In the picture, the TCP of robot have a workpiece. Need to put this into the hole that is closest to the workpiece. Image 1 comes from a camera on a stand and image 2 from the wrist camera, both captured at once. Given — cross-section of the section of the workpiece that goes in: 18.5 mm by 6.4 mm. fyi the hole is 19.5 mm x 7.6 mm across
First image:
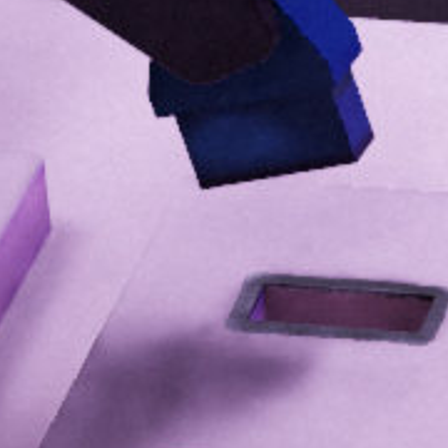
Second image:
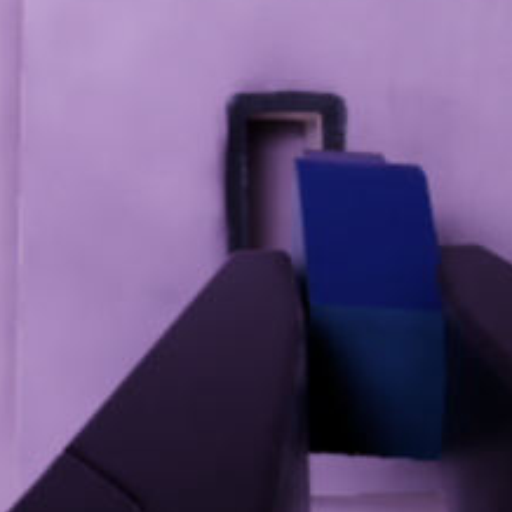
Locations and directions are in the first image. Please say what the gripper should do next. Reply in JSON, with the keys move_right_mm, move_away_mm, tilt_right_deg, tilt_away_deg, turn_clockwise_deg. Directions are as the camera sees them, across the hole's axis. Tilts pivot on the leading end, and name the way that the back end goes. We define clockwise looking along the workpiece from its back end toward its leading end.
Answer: {"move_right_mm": 4.3, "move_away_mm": -0.4, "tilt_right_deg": 14, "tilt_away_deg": -11, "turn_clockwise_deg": -3}

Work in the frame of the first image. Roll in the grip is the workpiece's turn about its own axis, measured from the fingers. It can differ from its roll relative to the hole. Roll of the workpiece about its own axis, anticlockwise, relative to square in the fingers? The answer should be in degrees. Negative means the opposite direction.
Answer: -6
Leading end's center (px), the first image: (287, 163)
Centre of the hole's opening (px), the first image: (341, 307)
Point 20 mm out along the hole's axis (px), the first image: (327, 150)
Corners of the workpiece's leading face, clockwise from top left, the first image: (220, 163), (375, 136), (356, 163), (200, 190)
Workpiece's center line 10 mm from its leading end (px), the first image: (258, 79)
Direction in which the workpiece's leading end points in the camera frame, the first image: [0.29, 0.89, 0.34]
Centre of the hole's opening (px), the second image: (286, 214)
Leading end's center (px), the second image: (336, 263)
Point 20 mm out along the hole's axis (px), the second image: (327, 209)
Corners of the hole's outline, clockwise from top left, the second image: (244, 110), (323, 111), (329, 321), (247, 321)
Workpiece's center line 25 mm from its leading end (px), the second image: (373, 378)
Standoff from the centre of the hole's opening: 18.5 mm
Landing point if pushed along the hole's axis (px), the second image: (296, 260)
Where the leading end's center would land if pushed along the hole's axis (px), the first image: (301, 309)
